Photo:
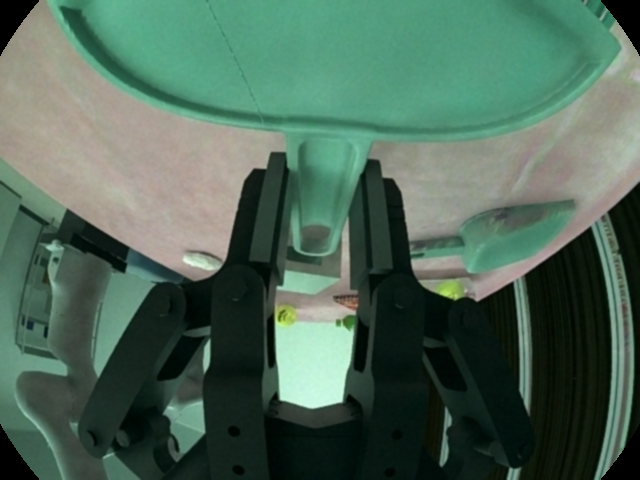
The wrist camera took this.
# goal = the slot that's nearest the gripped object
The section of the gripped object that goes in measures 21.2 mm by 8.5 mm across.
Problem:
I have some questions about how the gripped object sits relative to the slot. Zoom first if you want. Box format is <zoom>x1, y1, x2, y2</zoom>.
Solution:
<zoom>220, 150, 420, 350</zoom>
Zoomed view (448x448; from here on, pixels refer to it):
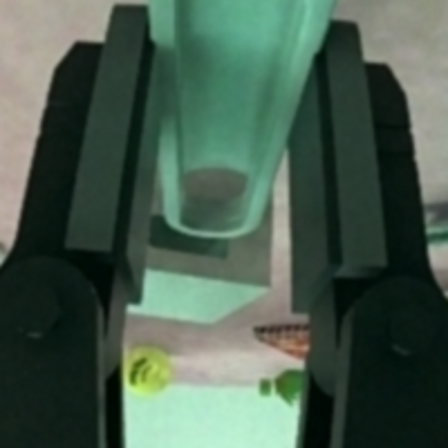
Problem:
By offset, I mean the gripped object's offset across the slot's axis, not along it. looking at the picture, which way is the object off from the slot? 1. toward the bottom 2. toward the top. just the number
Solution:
1
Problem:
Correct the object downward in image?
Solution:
No
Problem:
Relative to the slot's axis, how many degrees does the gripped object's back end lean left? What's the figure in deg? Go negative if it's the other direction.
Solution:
15
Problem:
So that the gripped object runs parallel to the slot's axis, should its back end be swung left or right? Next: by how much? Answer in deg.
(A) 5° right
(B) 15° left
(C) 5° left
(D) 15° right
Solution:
D
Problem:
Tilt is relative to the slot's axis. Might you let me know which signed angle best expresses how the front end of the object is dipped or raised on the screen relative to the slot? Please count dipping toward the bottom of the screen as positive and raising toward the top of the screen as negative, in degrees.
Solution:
+2°
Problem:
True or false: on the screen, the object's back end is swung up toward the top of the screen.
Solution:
True
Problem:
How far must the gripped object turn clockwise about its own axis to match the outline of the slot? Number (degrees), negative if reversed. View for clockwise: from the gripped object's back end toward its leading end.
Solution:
1
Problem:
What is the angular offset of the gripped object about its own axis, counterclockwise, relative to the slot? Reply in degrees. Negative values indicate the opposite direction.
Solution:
1
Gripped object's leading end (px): (211, 221)
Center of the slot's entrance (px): (189, 236)
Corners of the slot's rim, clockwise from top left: (151, 213), (229, 227), (227, 259), (147, 246)
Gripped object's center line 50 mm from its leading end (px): (226, 98)
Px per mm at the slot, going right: 3.6
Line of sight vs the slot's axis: 25°
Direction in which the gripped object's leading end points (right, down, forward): [-0.07, 0.42, 0.91]
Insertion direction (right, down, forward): [-0.33, 0.37, 0.87]
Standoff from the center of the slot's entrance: 0.0203 m
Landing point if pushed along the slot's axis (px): (187, 247)
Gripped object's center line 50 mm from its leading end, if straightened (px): (307, 115)
